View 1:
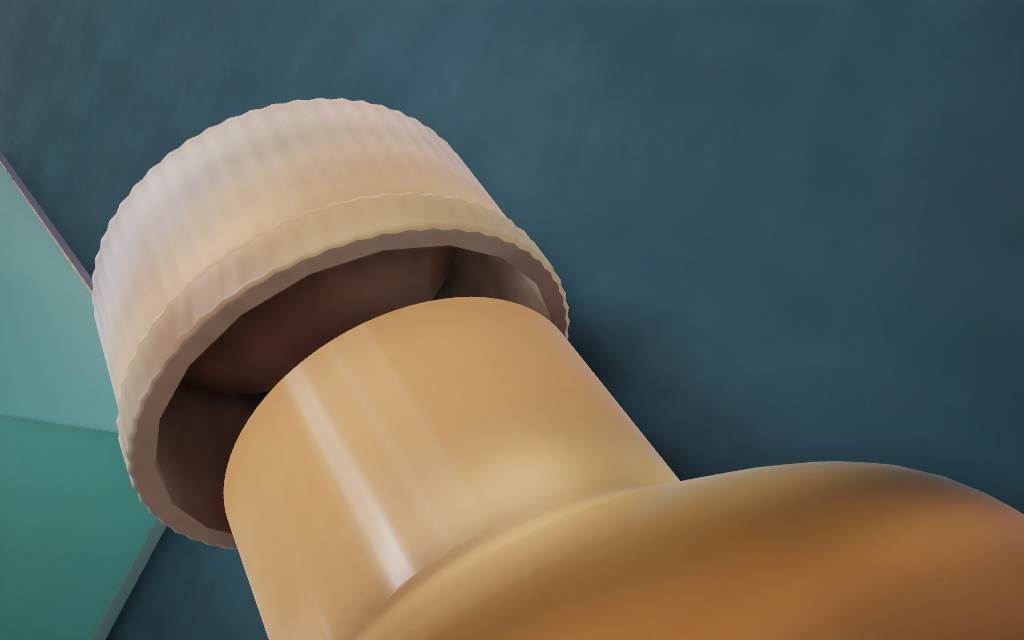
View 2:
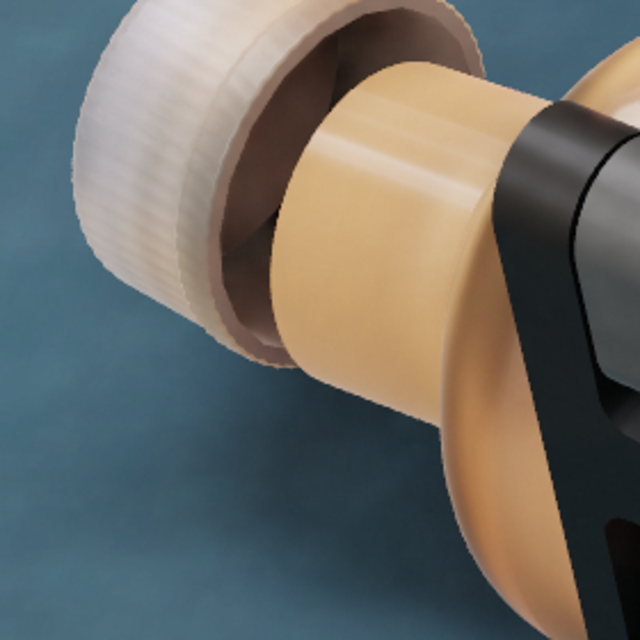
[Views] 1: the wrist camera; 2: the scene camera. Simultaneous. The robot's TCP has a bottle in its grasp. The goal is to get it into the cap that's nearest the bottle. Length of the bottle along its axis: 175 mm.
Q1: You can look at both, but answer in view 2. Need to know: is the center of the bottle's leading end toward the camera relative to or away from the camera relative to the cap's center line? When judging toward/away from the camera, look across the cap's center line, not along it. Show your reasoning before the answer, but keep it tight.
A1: View 2: leading end at (382,224), cap at (349,181)
View 1: leading end at (414,449), cap at (369,407)
Let g be the gap along the axis, d the offset away from view 2's camera, and s the offset downward in view 2
s ≈ 2.4 mm
In view 2 it looks 5.0 mm out along the axis: 0.81 g + 0.59 d = 5.0
In view 1 it looks 1.9 mm across the axis (right is positive): 0.95 d - 0.31 s = 1.9
Solving: g = 4.1 mm, d = 2.8 mm
Answer: Away
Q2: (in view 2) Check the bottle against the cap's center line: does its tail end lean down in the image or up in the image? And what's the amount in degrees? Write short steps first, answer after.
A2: Leading end at (382,224)
10 mm back along its center line: (458,251)
If it were straight, that would be at (455,261)
The difference has a component of 10.1 px up in the image
At about 10.04 px/mm, that's 10.1 / 10.04 = 1.0 mm
Its tail end leans asin(1.0 / 10) = 6° that way, so its leading end points down in the image
Answer: Up, 6°
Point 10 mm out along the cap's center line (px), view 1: (413,494)
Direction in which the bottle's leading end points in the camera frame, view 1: [-0.45, -0.60, 0.66]
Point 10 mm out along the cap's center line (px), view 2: (421,217)
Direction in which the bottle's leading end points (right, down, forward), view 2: [-0.71, -0.30, 0.63]
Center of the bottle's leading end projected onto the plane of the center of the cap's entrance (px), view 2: (353,209)
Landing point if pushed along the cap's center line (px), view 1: (396,416)
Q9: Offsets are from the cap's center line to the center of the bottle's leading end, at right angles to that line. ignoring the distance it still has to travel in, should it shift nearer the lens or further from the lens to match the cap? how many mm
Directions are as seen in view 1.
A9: nearer the lens, 3.2 mm
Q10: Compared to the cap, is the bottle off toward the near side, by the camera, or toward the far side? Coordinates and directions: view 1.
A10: Toward the far side, 3.2 mm.
